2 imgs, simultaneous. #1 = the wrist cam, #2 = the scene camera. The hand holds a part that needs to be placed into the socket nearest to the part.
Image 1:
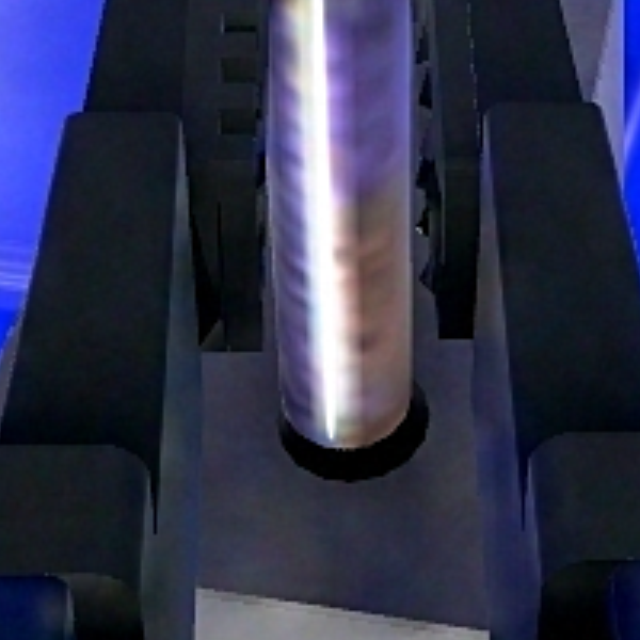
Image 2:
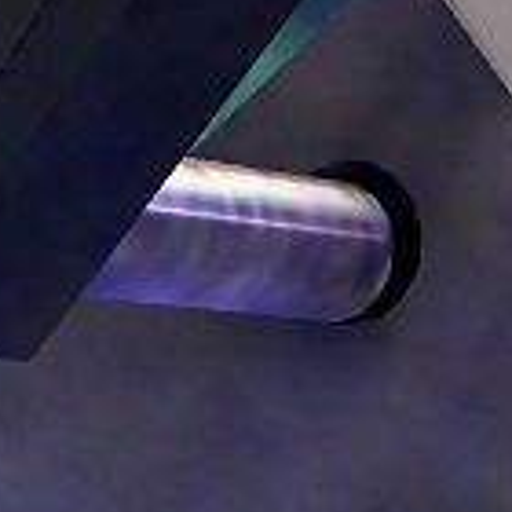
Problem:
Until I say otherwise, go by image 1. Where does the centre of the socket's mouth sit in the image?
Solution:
(353, 417)
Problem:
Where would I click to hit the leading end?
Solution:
(346, 400)
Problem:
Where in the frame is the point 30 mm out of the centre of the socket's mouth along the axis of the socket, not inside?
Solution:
(320, 167)
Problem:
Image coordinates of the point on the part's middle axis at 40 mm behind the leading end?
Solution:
(333, 41)
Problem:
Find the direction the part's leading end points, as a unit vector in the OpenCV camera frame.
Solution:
[0.02, 0.78, 0.63]
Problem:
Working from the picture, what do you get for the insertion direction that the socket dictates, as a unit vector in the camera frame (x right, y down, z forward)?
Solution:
[0.08, 0.76, 0.64]
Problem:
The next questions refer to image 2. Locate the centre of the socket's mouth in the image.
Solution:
(348, 242)
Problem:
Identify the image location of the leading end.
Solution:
(338, 251)
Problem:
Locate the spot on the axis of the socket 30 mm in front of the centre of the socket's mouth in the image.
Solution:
(134, 222)
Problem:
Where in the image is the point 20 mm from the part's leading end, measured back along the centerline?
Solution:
(185, 232)
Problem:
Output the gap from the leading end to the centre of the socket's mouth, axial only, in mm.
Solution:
2 mm
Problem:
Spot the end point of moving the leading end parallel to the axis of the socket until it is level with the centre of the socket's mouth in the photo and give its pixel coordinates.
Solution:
(348, 252)
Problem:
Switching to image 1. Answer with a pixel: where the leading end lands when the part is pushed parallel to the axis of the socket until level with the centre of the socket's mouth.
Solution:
(347, 412)
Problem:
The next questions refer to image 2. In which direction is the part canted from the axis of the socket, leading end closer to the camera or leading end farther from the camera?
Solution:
Closer
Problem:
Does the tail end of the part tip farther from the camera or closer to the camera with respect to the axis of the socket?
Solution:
Farther
